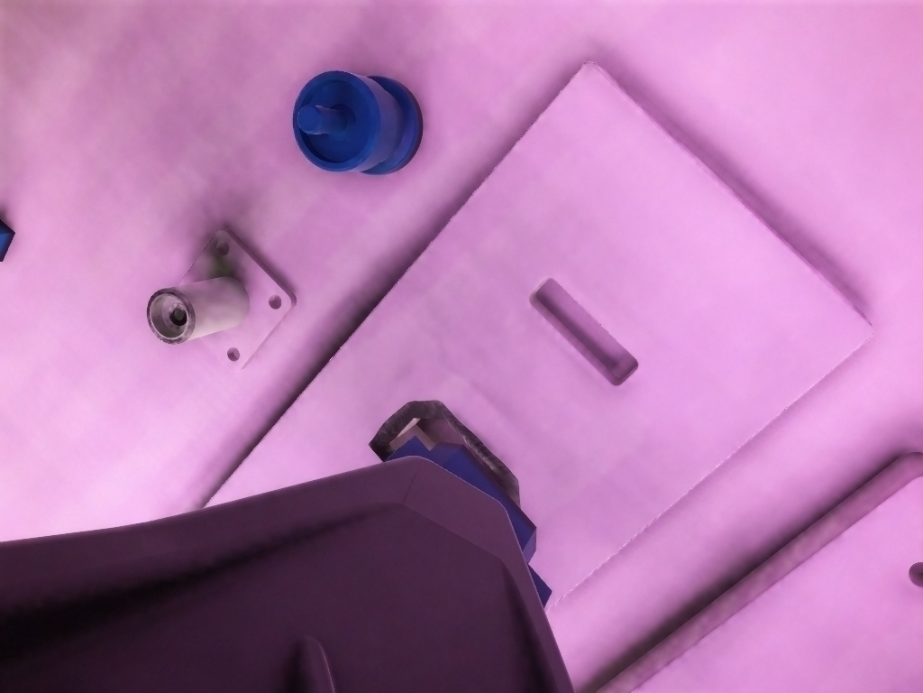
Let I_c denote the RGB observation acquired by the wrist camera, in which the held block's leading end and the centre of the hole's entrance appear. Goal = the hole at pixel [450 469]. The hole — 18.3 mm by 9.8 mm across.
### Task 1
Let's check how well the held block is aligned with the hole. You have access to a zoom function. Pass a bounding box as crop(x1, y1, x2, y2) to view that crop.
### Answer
crop(240, 153, 780, 693)
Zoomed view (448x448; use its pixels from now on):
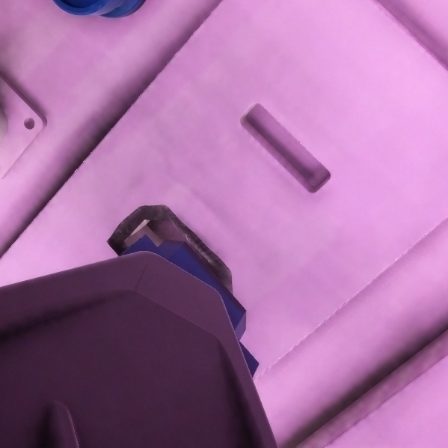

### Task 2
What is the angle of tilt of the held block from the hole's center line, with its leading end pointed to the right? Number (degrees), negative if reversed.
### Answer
1

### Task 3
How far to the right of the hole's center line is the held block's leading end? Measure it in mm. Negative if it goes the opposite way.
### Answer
12

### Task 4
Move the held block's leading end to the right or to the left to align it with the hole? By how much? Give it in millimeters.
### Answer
Left, 12 mm

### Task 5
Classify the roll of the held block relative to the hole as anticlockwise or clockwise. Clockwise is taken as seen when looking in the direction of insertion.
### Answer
Clockwise

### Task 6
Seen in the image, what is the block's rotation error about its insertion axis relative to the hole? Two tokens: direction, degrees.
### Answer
clockwise 4

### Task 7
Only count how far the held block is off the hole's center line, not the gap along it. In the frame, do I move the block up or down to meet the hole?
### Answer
down

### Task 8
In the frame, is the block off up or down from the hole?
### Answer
up

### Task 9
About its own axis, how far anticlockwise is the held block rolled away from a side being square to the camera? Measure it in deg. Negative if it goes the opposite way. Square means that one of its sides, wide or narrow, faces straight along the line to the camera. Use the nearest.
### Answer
-10

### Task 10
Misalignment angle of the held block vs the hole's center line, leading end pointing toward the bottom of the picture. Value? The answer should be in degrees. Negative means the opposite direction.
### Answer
-1
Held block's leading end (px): [196, 291]
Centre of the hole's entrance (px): [174, 262]
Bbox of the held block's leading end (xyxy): [139, 239, 246, 348]
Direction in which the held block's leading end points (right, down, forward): [0.33, -0.21, 0.92]
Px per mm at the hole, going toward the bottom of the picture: 5.4
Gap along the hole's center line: 23 mm
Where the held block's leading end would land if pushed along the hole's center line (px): [238, 241]
